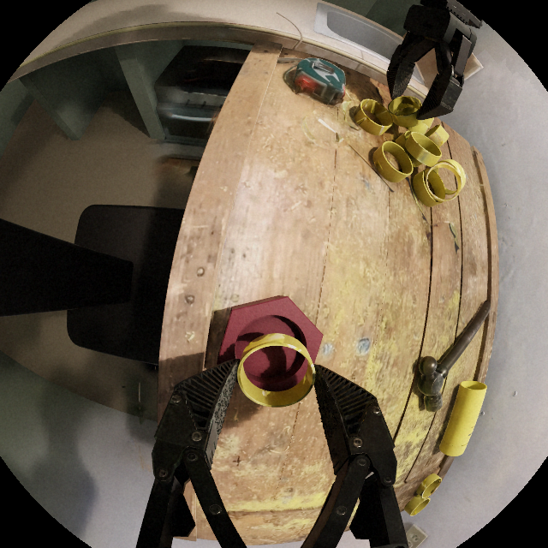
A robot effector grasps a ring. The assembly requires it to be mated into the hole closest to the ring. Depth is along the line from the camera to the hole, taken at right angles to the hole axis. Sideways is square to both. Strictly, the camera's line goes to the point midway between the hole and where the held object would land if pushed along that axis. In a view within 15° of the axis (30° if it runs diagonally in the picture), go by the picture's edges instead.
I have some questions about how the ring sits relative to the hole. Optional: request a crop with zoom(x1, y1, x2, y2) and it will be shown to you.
zoom(200, 270, 340, 410)
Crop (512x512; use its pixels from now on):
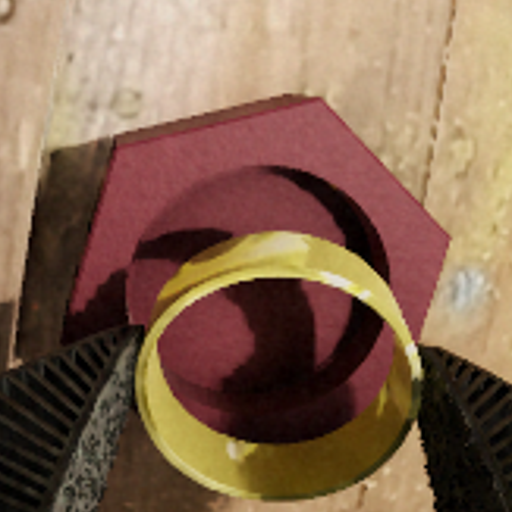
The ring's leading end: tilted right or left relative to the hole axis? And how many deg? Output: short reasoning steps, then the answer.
Leading end at [276, 347]
20 mm back along its center line: [278, 394]
If it were straight, that would be at [297, 381]
The difference has a component of 22.7 px left
At about 5.55 px/mm, that's 22.7 / 5.55 = 4.1 mm
Its back end leans asin(4.1 / 20) = 12° that way, so its leading end points right
Answer: 12 degrees right
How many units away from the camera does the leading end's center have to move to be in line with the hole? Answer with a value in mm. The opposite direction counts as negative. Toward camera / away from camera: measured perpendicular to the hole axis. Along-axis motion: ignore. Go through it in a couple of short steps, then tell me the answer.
Leading end at [276, 347], hole at [262, 294]
Gap along the axis ≈ 10.1 mm
Pushed straight in, it lands at [266, 332]
Its miss has a component of 34.8 px away from the camera
Scale that way ≈ 4.38 px/mm
Offset = 34.8 / 4.38 = 7.9 mm
Answer: -7.9
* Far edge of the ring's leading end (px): [338, 437]
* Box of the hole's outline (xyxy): [126, 165, 390, 414]
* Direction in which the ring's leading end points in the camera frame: [-0.02, -0.05, 1.00]
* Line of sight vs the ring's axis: 26 degrees
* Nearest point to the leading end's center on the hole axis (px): [271, 307]
